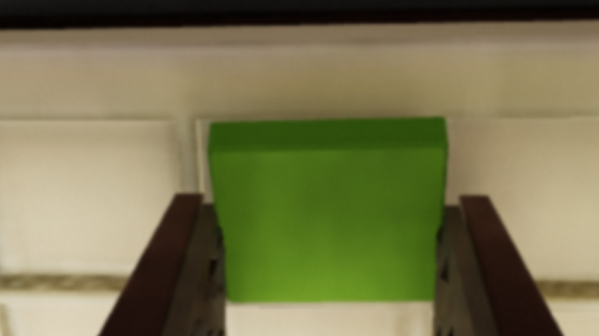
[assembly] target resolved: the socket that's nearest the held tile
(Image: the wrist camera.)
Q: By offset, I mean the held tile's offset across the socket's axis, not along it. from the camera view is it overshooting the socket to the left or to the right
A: to the right
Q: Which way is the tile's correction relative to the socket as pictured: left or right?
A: Left
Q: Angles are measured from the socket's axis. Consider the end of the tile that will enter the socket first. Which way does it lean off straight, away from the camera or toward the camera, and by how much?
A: Toward the camera, 12°
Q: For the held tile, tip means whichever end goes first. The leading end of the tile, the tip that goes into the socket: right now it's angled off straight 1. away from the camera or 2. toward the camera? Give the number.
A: 2
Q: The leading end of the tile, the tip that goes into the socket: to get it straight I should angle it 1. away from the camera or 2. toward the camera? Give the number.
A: 1
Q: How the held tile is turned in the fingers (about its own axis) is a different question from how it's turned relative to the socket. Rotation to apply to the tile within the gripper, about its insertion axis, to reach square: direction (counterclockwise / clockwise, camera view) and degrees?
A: clockwise, 2°
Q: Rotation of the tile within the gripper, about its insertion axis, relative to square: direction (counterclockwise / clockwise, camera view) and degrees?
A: counterclockwise, 2°
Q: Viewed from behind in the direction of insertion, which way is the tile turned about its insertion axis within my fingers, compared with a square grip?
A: Anticlockwise
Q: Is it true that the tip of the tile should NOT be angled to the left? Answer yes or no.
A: yes
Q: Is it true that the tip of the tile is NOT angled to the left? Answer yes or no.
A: no
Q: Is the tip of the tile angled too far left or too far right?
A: Too far left
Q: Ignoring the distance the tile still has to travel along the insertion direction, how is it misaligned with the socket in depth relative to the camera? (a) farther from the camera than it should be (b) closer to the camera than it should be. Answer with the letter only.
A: b
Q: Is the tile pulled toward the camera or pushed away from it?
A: pulled
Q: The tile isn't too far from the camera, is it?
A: No, it isn't.
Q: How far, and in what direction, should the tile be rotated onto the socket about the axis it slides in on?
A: 2 degrees clockwise
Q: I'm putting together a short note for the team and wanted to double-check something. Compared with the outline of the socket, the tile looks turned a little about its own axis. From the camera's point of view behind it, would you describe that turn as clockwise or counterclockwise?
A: Counterclockwise
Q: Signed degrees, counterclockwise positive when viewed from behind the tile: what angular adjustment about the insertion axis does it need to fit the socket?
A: -2
